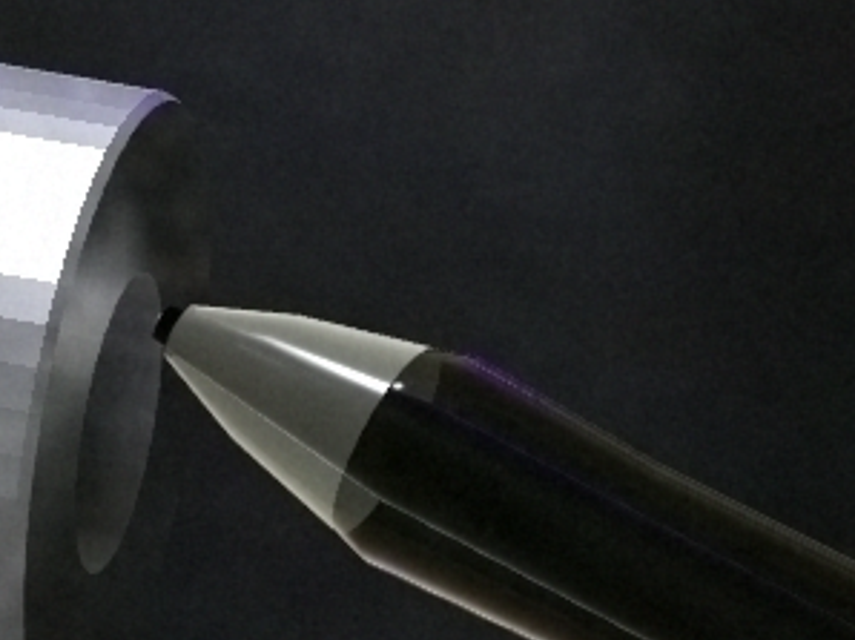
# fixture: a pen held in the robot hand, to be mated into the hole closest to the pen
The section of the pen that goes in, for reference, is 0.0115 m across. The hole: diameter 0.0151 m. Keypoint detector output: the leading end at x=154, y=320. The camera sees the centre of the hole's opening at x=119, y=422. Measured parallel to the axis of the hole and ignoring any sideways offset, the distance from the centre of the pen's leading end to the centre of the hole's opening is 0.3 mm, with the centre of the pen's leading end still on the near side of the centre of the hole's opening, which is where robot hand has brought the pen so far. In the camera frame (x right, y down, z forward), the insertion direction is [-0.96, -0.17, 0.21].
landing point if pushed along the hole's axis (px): x=149, y=319
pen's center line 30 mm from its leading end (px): x=674, y=592

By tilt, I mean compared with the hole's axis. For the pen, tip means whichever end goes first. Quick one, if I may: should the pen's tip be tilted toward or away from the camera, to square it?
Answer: Toward

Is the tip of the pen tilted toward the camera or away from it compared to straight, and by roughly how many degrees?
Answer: Away from the camera, 4°

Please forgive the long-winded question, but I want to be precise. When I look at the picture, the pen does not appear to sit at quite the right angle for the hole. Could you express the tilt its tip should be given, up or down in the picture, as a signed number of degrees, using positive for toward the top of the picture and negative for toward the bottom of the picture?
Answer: -17°
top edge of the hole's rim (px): x=146, y=271
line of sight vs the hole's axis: 77°
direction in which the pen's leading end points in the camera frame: [-0.86, -0.44, 0.26]

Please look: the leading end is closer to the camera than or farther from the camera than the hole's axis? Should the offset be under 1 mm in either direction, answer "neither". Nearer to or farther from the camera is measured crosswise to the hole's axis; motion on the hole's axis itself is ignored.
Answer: farther

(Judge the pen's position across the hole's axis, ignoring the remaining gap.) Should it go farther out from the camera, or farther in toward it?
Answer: Farther in toward the camera, 3 mm.
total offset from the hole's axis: 6 mm
